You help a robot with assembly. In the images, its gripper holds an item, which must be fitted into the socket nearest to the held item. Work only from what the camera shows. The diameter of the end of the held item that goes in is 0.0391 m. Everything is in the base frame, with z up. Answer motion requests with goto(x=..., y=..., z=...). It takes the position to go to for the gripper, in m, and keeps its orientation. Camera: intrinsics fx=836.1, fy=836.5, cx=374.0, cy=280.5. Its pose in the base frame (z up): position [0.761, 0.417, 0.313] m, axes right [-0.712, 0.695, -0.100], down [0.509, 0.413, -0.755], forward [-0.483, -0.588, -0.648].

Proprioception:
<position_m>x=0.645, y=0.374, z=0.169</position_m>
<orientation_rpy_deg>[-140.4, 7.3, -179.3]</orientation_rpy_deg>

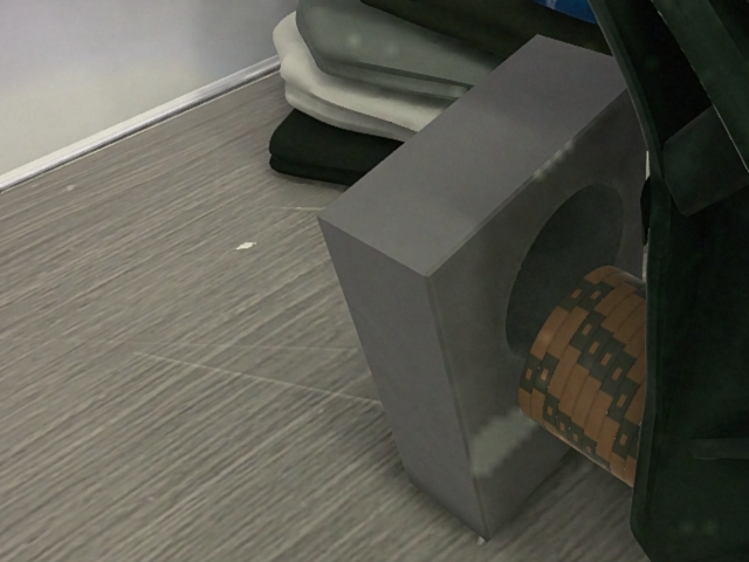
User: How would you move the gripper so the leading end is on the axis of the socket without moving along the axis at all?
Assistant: goto(x=0.642, y=0.374, z=0.184)
